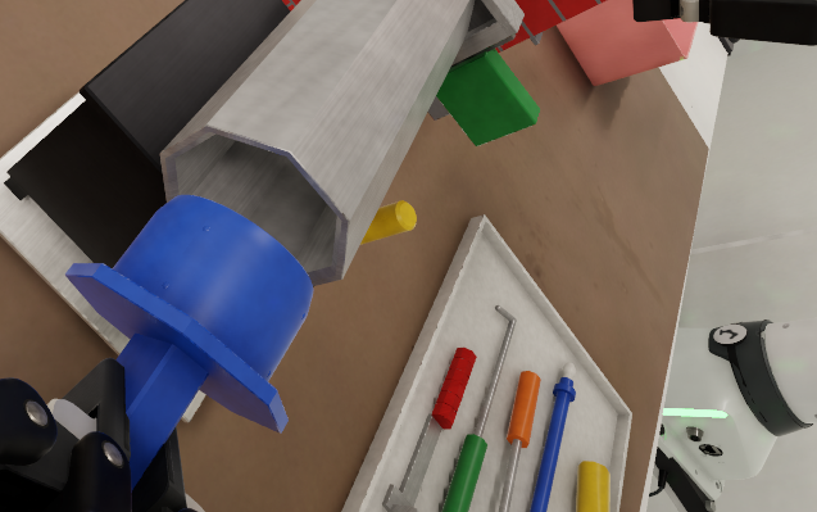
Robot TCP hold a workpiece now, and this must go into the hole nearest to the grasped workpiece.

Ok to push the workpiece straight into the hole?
No. Swing the workpiece's tail end 16.1° toward the camera, pivoting on its leading end. Move the workpiece 3.2 mm left. Then guide it straight in.
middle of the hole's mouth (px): (248, 215)
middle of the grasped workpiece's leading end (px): (240, 248)
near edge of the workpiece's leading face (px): (257, 224)
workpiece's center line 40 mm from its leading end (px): (153, 376)
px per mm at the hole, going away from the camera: 2.1
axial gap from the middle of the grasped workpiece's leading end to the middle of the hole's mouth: 11.1 mm
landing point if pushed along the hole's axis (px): (258, 221)
